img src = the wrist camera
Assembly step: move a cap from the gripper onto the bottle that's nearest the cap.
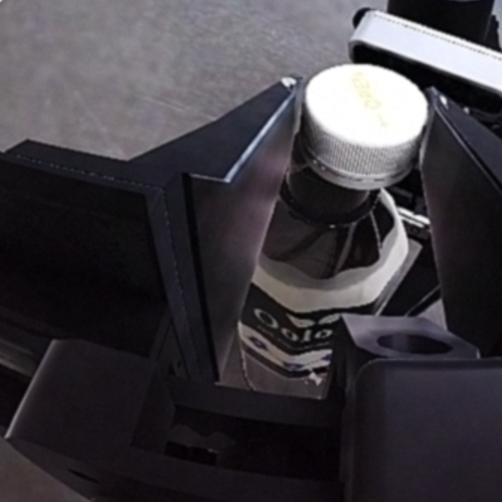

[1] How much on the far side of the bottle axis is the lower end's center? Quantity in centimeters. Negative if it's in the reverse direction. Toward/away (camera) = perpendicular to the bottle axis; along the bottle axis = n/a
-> -0.52

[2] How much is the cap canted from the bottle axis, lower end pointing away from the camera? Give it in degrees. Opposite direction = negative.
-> -2

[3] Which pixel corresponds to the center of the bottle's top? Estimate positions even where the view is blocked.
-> (334, 150)

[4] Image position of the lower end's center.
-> (358, 144)

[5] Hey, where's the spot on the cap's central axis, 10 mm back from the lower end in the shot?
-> (364, 115)

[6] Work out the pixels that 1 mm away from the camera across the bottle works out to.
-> 2.6

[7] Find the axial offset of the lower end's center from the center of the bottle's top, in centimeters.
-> 0.93 cm

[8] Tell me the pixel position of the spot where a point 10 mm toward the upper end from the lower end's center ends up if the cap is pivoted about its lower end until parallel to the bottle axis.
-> (365, 116)

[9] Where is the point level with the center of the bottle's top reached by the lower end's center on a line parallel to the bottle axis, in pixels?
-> (352, 168)

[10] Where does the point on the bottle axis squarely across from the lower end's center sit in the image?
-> (338, 126)
